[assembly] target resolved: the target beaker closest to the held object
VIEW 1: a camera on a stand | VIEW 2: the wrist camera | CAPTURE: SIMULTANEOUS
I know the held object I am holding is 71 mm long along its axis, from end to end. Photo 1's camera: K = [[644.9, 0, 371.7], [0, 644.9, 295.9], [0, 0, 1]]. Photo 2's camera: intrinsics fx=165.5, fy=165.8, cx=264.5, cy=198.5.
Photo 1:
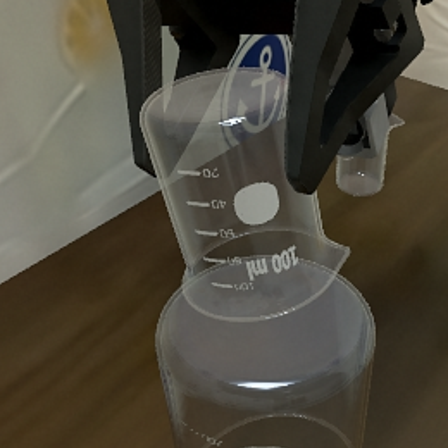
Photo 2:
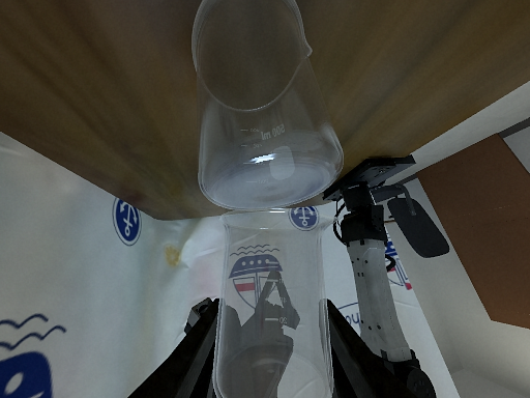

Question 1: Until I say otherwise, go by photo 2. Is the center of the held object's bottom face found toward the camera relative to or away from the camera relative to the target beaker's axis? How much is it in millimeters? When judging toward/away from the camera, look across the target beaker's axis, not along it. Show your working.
Photo 2: leading end at (276, 220), target beaker at (273, 193)
Photo 1: leading end at (267, 270), target beaker at (267, 312)
Let g be the gap along the axis, d the offset away from photo 2's camera, and s the offset to the right in photo 2
s ≈ -1.3 mm
In photo 2 it looks 15.2 mm out along the axis: 0.94 g + 0.35 d = 15.2
In photo 1 it looks 16.2 mm out along the axis: 0.74 g - 0.63 d - 0.25 s = 16.2
Solving: g = 17.8 mm, d = -4.3 mm
=> toward, 4.3 mm

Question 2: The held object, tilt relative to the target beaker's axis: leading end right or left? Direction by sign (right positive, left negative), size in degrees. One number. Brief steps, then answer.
Leading end at (276, 220)
50 mm back along its center line: (276, 326)
If it were straight, that would be at (295, 325)
The difference has a component of 18.4 px left
At about 2.14 px/mm, that's 18.4 / 2.14 = 8.6 mm
Its tail end leans asin(8.6 / 50) = 10° that way, so its leading end points right
=> 10
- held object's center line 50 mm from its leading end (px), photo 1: (239, 150)
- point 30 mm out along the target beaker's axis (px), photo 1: (265, 252)
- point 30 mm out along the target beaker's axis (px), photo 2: (282, 242)
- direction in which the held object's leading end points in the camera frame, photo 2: [0.02, -0.95, 0.31]
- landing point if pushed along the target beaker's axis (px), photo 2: (271, 191)
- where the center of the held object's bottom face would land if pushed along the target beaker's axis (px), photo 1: (268, 305)
